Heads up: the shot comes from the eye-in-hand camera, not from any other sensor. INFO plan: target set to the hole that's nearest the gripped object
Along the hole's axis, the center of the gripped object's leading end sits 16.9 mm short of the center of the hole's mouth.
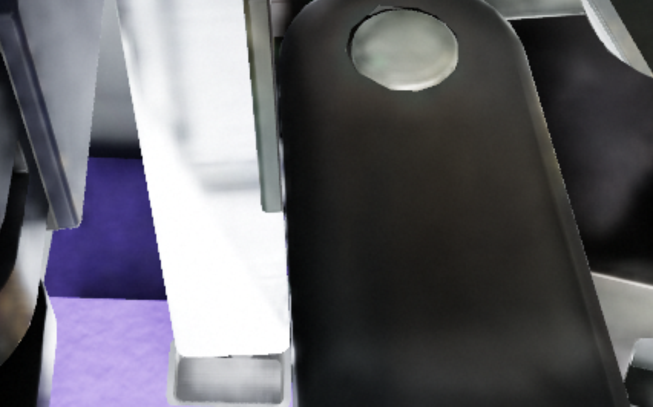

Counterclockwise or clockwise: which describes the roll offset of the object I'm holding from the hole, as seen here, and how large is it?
Counterclockwise, 4.7°.
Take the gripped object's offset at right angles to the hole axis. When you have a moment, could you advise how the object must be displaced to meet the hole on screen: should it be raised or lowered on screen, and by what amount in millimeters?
Lowered, 2.2 mm
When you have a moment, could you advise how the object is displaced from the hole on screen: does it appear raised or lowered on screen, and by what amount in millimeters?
Raised, 2.2 mm
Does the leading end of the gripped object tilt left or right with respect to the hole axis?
Right
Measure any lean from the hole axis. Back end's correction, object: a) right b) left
a
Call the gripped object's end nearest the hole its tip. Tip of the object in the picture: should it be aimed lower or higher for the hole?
higher
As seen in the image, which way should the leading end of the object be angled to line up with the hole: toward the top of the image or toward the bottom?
top
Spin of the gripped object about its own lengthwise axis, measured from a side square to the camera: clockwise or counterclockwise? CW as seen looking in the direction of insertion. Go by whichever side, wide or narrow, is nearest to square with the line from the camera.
Clockwise
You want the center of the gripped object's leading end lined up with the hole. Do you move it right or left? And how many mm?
Left, 0.6 mm
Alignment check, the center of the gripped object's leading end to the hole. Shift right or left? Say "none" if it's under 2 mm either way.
none
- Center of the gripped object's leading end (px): (235, 333)
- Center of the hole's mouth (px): (229, 372)
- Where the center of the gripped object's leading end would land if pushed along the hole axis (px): (233, 358)
